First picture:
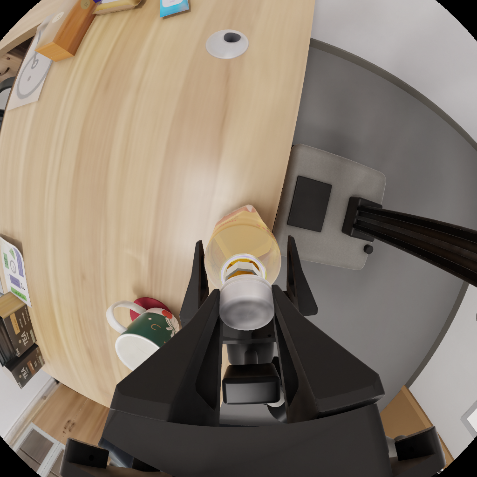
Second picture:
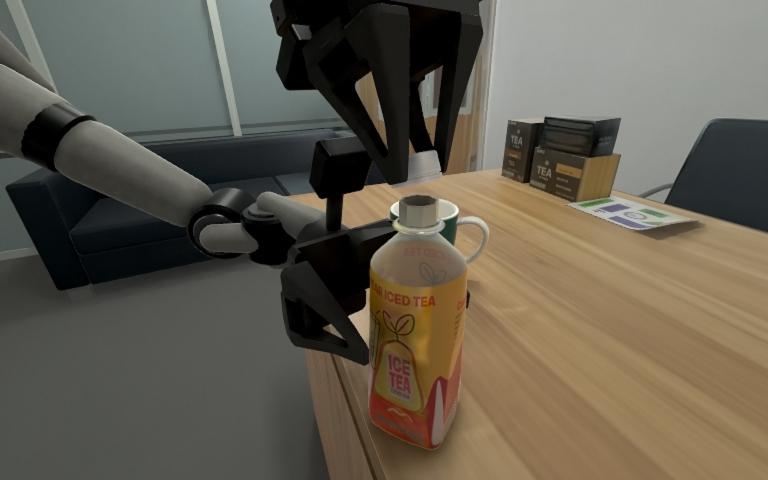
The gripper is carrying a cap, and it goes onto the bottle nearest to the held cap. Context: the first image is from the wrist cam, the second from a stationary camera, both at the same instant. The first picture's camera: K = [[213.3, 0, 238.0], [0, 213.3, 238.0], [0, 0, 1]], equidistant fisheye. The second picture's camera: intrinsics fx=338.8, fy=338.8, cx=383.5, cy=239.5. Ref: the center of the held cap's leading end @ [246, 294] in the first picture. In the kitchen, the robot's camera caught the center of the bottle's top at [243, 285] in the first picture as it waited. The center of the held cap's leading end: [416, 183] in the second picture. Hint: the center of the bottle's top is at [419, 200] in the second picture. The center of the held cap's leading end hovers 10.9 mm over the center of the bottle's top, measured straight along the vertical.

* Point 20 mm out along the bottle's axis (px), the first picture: [243, 301]
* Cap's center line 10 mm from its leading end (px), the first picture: [246, 307]
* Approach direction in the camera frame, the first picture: [0.02, -0.22, 0.97]
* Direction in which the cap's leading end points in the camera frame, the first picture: [0.00, -0.51, 0.86]
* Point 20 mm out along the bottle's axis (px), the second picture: [419, 167]
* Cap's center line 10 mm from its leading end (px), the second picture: [413, 165]
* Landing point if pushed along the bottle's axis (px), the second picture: [416, 201]
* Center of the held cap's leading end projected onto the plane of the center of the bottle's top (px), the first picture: [246, 285]
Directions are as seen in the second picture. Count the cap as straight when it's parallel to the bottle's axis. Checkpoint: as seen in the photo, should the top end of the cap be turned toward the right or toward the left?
right
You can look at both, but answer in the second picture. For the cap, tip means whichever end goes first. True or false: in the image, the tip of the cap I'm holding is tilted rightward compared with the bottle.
True
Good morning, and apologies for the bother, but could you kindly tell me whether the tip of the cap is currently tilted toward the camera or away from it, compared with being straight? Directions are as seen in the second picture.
Toward
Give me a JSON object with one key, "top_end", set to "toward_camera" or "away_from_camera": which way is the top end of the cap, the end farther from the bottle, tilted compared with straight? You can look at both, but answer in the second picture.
{"top_end": "away_from_camera"}
